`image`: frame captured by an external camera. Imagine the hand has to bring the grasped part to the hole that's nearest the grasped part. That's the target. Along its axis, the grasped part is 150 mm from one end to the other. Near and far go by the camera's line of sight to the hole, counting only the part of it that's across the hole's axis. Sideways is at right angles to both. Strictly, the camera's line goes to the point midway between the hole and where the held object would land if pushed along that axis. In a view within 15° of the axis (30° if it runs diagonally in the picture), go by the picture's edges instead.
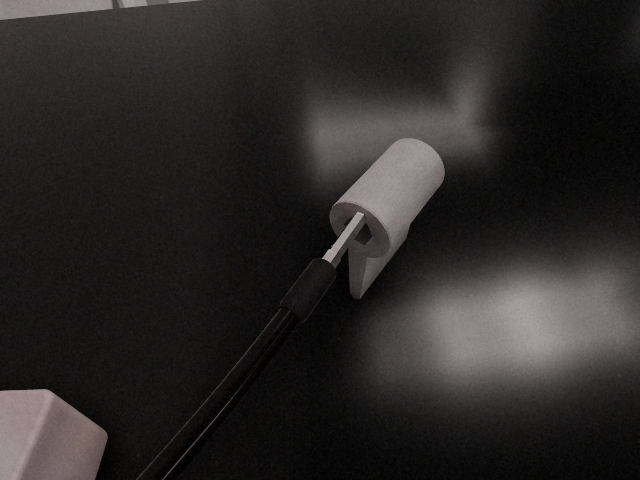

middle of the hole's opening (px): (358, 231)
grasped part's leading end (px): (362, 215)
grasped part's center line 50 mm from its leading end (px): (249, 366)
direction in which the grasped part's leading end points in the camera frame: [0.52, -0.65, 0.55]
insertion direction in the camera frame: [0.58, -0.63, 0.51]
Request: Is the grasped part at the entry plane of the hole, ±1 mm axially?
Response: yes
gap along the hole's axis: 0.5 mm
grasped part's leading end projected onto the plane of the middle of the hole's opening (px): (363, 214)
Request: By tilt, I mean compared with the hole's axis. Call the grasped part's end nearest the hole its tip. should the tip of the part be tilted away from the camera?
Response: no
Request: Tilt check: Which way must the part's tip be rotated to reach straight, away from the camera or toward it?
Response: The tip must be rotated 3° toward the camera.
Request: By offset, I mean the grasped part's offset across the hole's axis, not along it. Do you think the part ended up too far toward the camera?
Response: Yes
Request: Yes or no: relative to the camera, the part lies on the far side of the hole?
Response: No
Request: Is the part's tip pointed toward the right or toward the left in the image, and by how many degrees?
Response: Toward the left, 4°
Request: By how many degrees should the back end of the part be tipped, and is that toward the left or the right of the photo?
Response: 4°, toward the left.
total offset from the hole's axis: 7.7 mm
